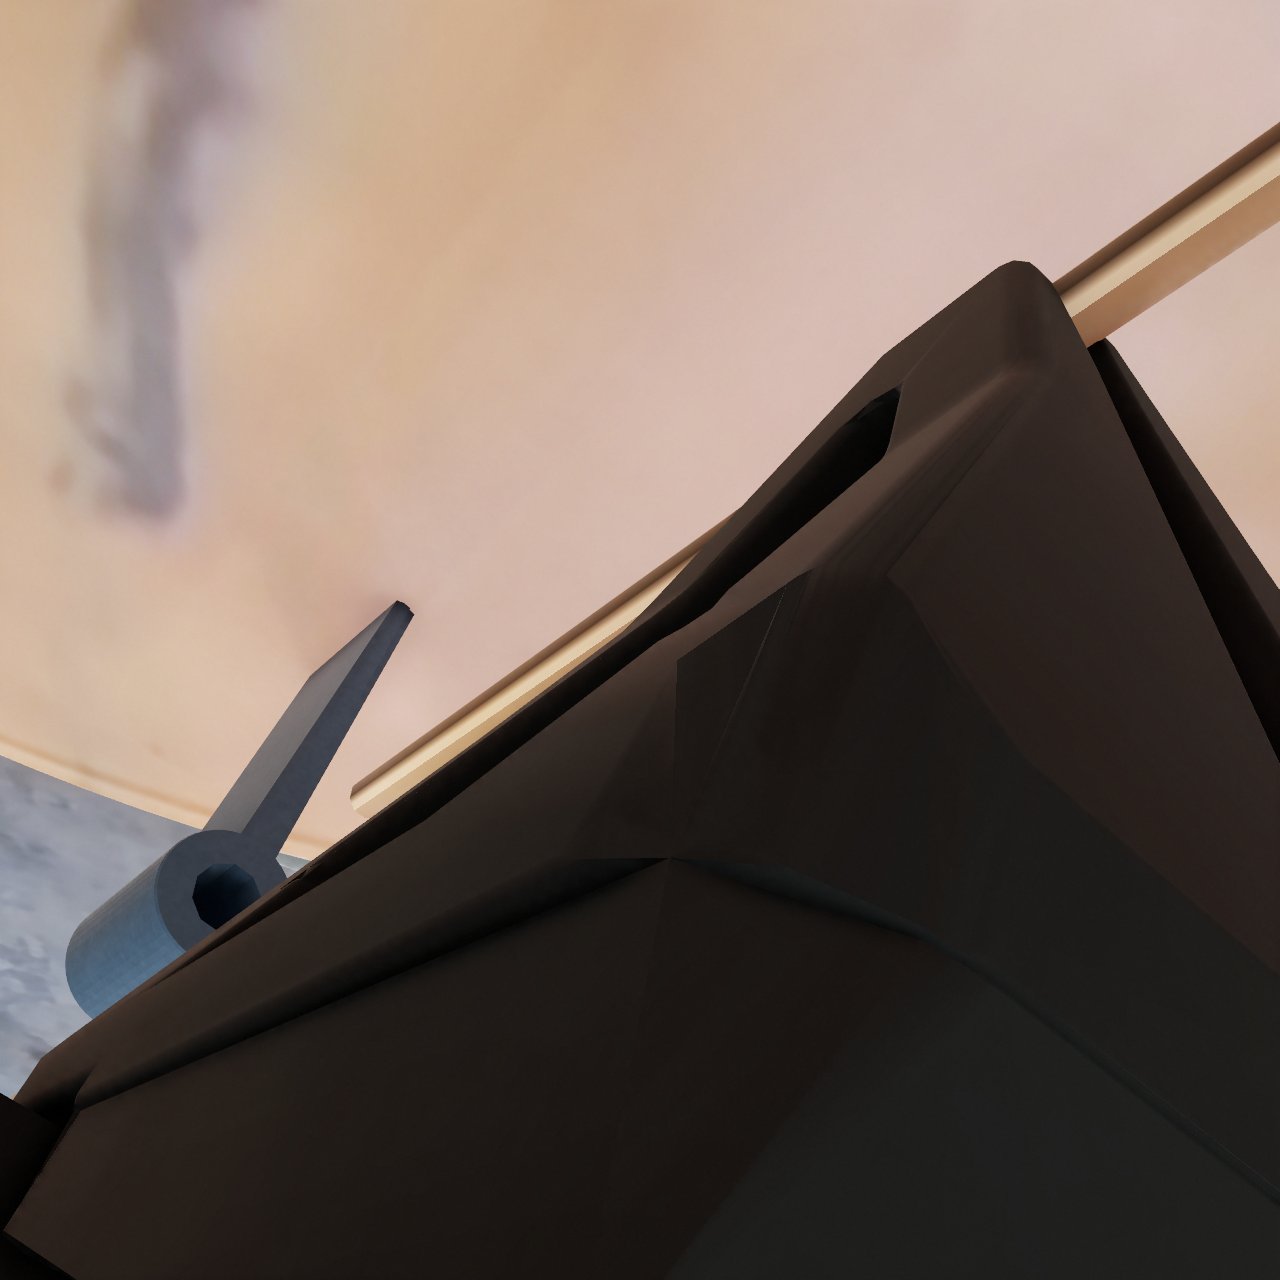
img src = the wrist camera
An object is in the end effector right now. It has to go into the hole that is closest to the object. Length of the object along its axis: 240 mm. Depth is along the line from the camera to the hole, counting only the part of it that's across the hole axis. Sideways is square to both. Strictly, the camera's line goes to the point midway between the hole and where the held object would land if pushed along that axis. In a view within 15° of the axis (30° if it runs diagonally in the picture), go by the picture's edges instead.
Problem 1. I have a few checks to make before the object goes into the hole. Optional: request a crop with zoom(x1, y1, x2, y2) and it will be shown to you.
zoom(100, 680, 470, 1050)
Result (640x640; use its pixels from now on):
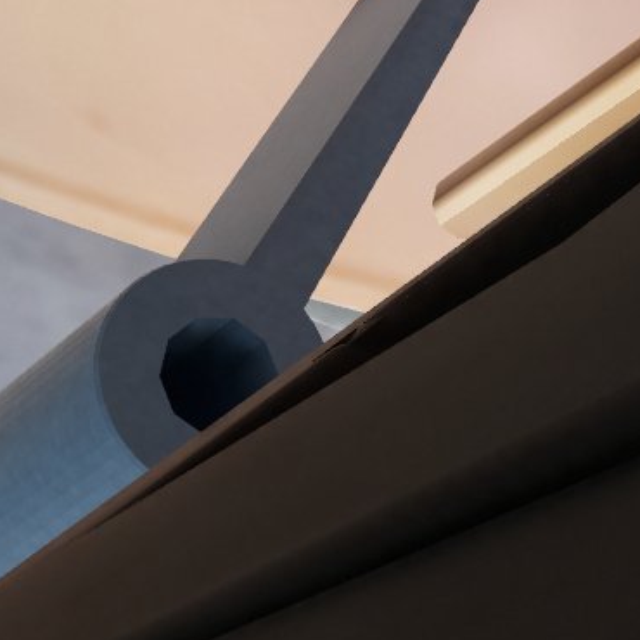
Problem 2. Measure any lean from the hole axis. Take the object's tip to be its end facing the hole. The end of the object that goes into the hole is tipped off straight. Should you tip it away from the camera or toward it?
toward
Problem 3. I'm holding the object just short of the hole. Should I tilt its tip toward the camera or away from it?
Toward the camera.
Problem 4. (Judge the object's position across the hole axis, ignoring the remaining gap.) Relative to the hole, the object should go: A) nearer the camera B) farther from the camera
A
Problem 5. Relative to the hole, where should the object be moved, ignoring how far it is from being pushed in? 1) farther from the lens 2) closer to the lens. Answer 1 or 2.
2
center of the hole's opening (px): (220, 376)
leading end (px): (461, 208)
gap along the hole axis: 0.0267 m
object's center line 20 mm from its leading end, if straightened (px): (603, 106)
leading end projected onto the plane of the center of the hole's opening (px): (298, 325)
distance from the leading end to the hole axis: 0.0090 m
